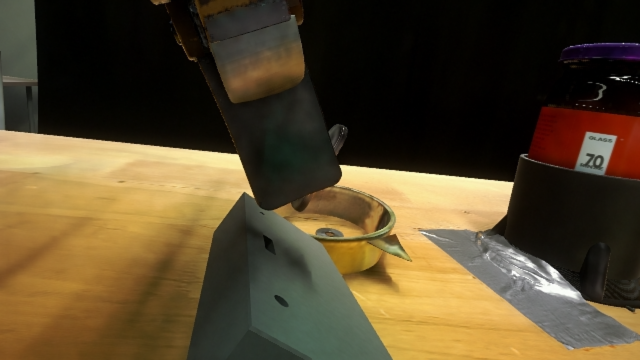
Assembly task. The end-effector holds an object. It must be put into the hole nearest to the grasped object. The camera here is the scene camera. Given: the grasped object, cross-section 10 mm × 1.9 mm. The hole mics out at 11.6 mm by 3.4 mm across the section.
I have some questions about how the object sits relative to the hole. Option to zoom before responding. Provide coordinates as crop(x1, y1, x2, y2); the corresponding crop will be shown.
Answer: crop(210, 130, 390, 310)
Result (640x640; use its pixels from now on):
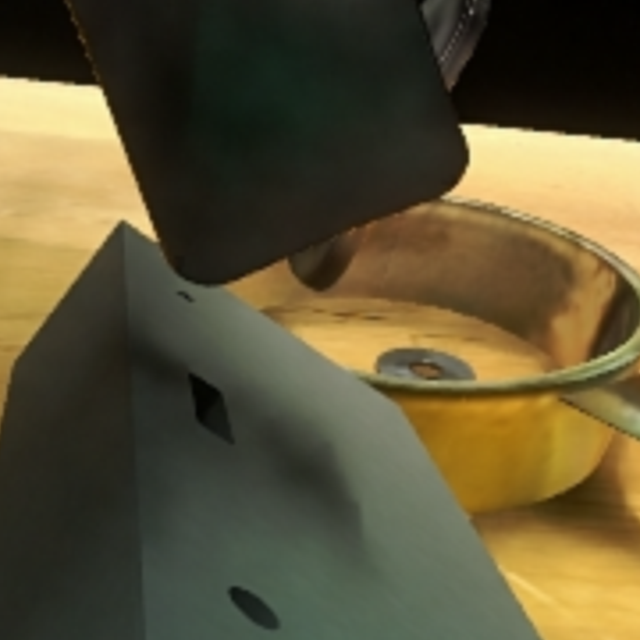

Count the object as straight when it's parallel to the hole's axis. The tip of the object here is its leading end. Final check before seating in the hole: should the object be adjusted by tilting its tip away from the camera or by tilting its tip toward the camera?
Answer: It should be adjusted by tilting its tip 3° toward the camera.

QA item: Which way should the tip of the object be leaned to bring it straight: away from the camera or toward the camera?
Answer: The tip should be leaned 3° toward the camera.

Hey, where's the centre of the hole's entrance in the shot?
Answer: [210, 406]

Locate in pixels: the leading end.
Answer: [301, 280]

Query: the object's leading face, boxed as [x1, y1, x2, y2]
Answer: [279, 258, 325, 304]

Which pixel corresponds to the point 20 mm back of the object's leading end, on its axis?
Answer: [431, 52]

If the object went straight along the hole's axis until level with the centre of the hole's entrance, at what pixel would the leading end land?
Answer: [208, 405]

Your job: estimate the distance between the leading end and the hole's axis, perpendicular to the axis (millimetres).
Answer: 0.2 mm
